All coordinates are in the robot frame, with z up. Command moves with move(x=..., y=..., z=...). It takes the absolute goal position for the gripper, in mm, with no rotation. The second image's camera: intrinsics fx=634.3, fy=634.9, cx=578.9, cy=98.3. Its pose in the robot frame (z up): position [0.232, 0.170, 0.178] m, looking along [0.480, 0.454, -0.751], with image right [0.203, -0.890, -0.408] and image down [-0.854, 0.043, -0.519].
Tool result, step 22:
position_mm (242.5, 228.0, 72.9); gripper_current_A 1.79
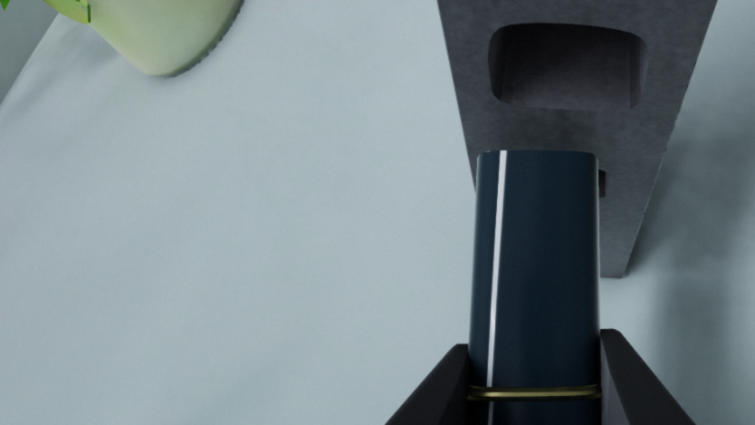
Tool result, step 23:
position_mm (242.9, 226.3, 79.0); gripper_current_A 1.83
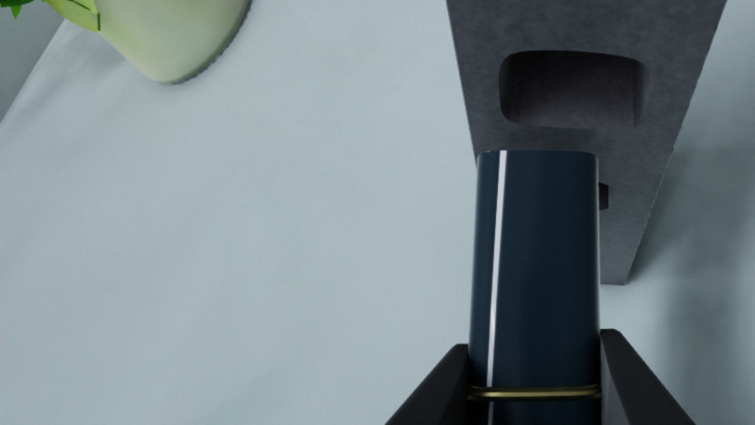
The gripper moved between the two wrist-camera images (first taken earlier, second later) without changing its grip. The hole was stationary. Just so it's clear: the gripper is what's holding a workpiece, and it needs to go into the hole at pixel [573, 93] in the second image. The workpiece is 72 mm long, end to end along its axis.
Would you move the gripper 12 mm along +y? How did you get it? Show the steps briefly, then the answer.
Now at (242.9, 226.3, 79.0)
Move by (0.0, 12.0, 0.0)
x: 242.9 + 0.0 = 242.9
y: 226.3 + 12.0 = 238.3
z: 79.0 + 0.0 = 79.0
=> move(x=242.9, y=238.3, z=79.0)
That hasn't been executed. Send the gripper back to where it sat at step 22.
move(x=242.5, y=228.0, z=72.9)
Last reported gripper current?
1.83 A
